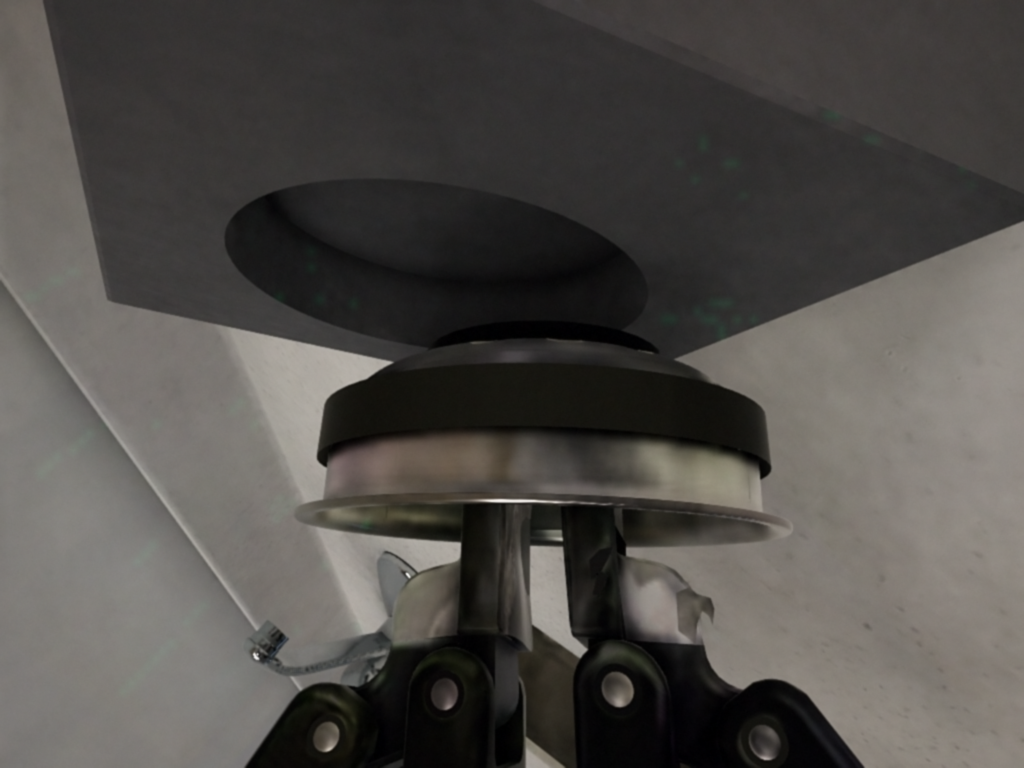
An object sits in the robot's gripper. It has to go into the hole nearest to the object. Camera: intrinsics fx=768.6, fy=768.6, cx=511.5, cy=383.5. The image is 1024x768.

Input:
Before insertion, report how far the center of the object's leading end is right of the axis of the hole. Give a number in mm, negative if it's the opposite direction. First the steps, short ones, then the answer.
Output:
Leading end at [543, 360], hole at [439, 287]
Gap along the axis ≈ 14.0 mm
Pushed straight in, it lands at [550, 288]
Its miss has a component of 109.7 px right
Scale that way ≈ 5.29 px/mm
Offset = 109.7 / 5.29 = 20.7 mm
Final answer: 20.7
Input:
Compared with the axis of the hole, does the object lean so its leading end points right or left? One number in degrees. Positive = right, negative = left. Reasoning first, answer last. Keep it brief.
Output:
Leading end at [543, 360]
30 mm back along its center line: [539, 528]
If it were straight, that would be at [528, 527]
The difference has a component of 11.6 px right
At about 5.84 px/mm, that's 11.6 / 5.84 = 2.0 mm
Its back end leans asin(2.0 / 30) = 4° that way, so its leading end points left
Final answer: -4
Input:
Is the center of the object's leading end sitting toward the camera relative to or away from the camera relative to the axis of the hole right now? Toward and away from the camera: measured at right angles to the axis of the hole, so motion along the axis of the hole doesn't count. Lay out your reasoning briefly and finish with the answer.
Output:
Leading end at [543, 360], hole at [439, 287]
Gap along the axis ≈ 14.0 mm
Pushed straight in, it lands at [550, 288]
Its miss has a component of 11.7 px toward the camera
Scale that way ≈ 2.02 px/mm
Offset = 11.7 / 2.02 = 5.8 mm
Final answer: toward
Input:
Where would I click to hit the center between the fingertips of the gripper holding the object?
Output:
[543, 426]
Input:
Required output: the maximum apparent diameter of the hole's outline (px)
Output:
428 px
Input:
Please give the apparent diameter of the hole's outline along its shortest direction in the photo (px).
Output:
164 px
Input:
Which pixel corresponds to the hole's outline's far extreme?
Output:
[444, 349]
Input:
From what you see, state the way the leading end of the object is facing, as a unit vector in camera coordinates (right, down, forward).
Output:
[0.03, -0.96, 0.27]
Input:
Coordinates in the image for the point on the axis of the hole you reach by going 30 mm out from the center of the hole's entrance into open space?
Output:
[419, 440]
